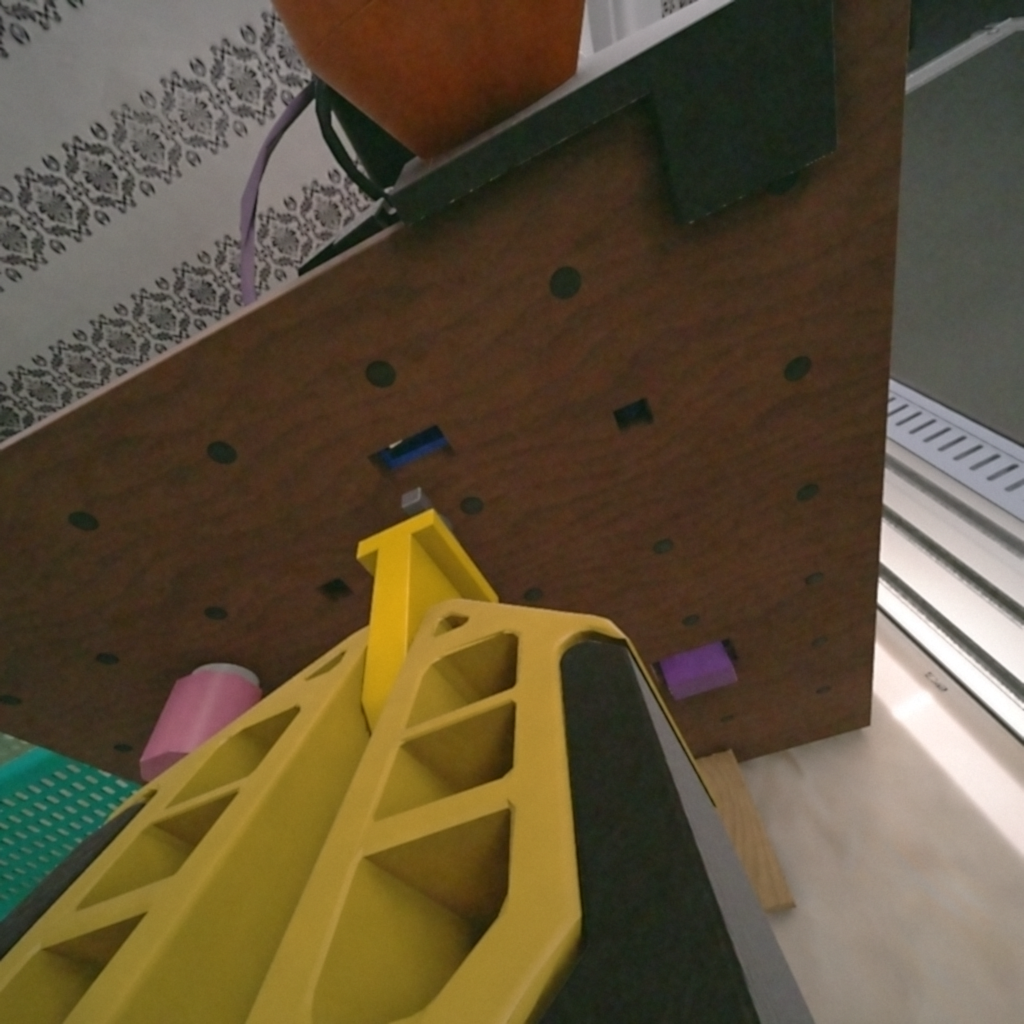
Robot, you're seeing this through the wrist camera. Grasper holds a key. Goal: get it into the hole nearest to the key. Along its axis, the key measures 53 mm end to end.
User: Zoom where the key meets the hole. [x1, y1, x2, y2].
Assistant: [270, 390, 590, 710]
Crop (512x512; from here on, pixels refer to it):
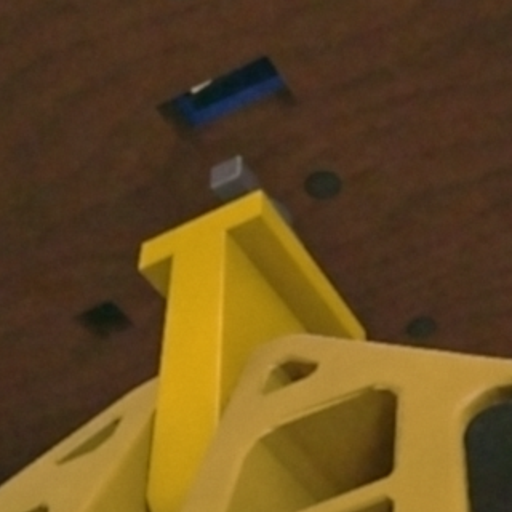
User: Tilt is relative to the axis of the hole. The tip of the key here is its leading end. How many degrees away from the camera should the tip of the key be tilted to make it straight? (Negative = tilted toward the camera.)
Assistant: -4°
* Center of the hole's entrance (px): (227, 105)
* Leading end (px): (259, 206)
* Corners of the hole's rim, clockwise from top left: (155, 107), (266, 55), (297, 102), (190, 150)
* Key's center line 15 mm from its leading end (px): (260, 291)
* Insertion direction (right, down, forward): [-0.11, -0.66, 0.74]
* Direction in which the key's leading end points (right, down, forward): [-0.12, -0.60, 0.79]
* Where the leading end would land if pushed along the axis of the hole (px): (259, 103)
